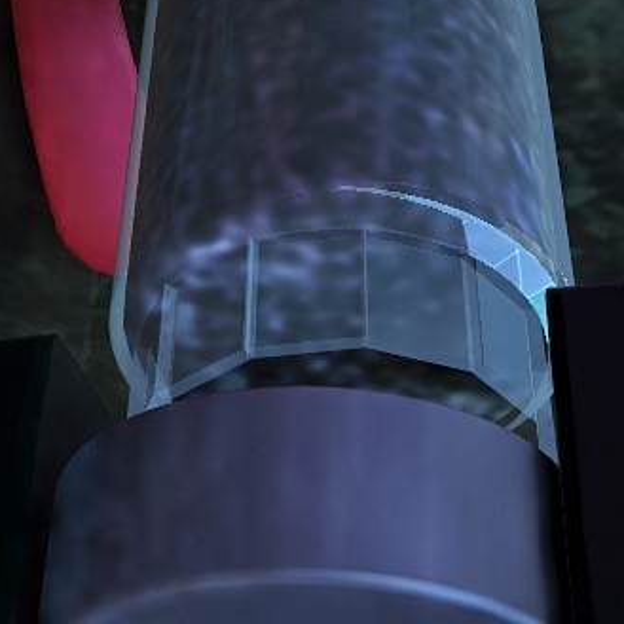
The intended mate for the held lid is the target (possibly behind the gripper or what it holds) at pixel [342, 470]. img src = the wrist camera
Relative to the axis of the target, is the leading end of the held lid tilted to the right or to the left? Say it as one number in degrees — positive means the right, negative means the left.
+1

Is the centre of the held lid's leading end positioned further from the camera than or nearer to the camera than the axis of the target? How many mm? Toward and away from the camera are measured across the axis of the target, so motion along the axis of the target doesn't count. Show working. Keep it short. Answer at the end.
Leading end at (315, 518), target at (342, 470)
Gap along the axis ≈ 4.8 mm
Pushed straight on, it lands at (315, 468)
Its miss has a component of 2.6 px nearer to the camera
Scale that way ≈ 6.53 px/mm
Offset = 2.6 / 6.53 = 0.4 mm
Answer: 0.4 mm nearer

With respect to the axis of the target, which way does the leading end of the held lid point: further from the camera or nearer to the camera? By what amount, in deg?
5° nearer
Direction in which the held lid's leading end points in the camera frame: [0.04, -0.78, 0.62]
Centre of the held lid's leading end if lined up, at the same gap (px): (343, 520)
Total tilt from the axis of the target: 5°
